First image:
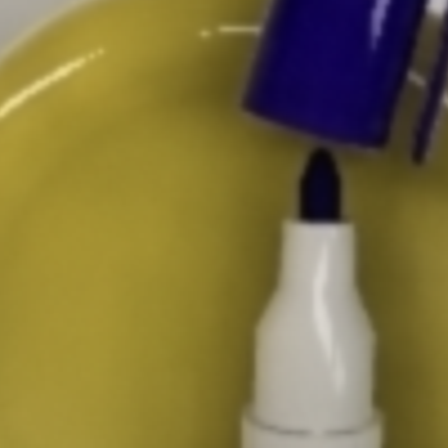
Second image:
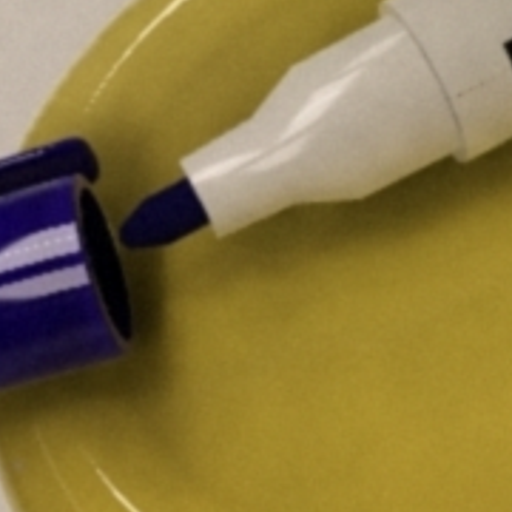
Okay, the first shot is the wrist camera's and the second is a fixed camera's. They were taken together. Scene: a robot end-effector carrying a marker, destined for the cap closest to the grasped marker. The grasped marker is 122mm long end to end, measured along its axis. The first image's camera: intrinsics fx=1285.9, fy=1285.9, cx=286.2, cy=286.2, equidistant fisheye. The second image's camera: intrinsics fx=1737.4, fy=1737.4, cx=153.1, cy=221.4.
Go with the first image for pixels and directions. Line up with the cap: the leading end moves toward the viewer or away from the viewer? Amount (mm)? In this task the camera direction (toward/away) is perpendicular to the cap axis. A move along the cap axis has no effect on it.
0.3 mm away

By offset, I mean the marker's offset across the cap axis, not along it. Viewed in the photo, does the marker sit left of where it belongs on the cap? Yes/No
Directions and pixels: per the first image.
No

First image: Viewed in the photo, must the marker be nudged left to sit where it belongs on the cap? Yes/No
Yes
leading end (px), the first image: (321, 147)
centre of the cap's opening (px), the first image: (311, 129)
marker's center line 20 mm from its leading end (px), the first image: (315, 336)
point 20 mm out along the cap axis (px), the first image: (257, 312)
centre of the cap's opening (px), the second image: (106, 263)
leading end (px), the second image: (118, 241)
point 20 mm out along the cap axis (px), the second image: (339, 197)
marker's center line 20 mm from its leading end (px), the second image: (331, 129)
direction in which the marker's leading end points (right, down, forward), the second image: [-0.89, 0.46, -0.01]
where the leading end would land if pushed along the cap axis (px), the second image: (102, 246)
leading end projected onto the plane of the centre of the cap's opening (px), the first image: (325, 134)

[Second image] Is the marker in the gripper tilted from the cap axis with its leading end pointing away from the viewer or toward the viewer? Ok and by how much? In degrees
9 deg toward

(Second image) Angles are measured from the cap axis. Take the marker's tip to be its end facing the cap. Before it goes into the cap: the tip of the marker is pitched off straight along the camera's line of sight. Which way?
Toward the lens

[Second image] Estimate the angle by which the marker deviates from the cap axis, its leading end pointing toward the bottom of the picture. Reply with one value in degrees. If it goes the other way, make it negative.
12

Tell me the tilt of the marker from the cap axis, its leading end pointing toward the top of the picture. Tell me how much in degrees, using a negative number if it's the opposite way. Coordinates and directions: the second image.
-12
